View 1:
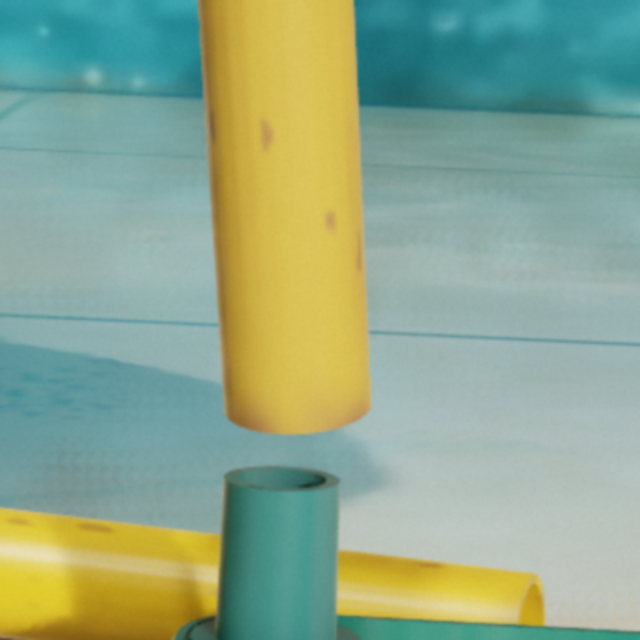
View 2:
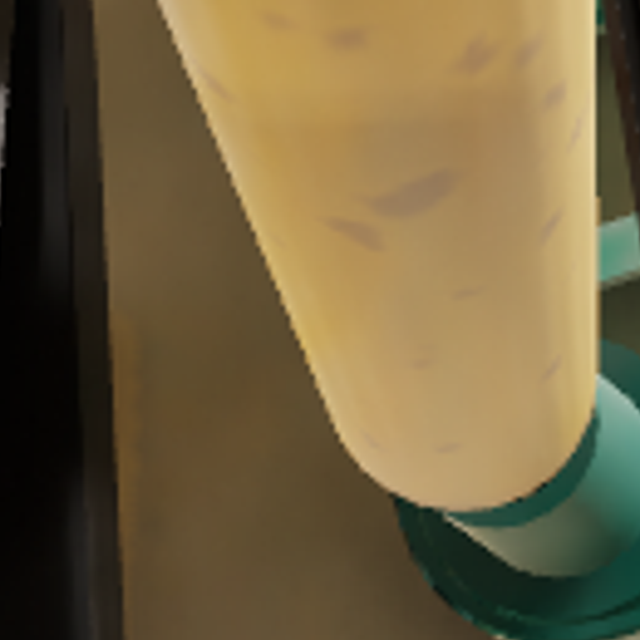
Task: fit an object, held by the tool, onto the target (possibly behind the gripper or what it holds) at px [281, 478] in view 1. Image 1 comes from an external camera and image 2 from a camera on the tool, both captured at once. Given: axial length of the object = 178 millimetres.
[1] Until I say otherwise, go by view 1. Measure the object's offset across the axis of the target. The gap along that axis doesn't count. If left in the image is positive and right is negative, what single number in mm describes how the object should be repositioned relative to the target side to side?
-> +1.8 mm
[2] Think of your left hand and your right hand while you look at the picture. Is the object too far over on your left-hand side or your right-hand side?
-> It's too far over on the right-hand side.
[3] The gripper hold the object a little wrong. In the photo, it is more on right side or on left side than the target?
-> Right side
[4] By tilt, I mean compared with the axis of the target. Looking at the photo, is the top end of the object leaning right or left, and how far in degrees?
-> Left, 5.1°
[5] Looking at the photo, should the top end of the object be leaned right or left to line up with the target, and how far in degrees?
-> Right, 5.1°
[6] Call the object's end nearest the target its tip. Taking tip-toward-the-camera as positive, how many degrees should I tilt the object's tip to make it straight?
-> 10.7 degrees
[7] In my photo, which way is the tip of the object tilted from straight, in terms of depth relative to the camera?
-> Away from the camera
